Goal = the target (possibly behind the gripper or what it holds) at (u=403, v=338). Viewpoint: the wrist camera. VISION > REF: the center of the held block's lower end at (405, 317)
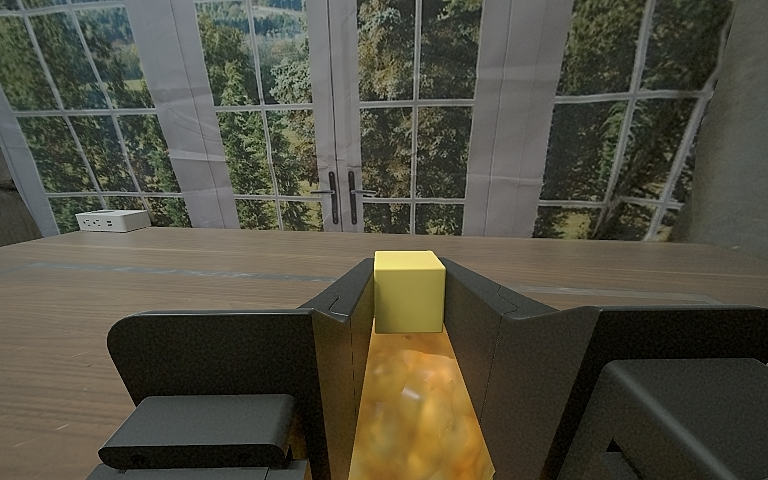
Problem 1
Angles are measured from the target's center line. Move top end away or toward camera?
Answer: toward
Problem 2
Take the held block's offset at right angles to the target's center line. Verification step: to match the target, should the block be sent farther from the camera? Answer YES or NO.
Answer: NO
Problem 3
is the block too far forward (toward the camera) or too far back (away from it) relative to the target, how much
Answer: too far back, 5.8 mm
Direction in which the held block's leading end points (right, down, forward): [0.00, 0.98, 0.20]
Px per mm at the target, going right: 2.6
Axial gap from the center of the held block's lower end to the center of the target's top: 5.5 mm
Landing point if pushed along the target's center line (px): (405, 329)
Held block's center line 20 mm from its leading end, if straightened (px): (406, 271)
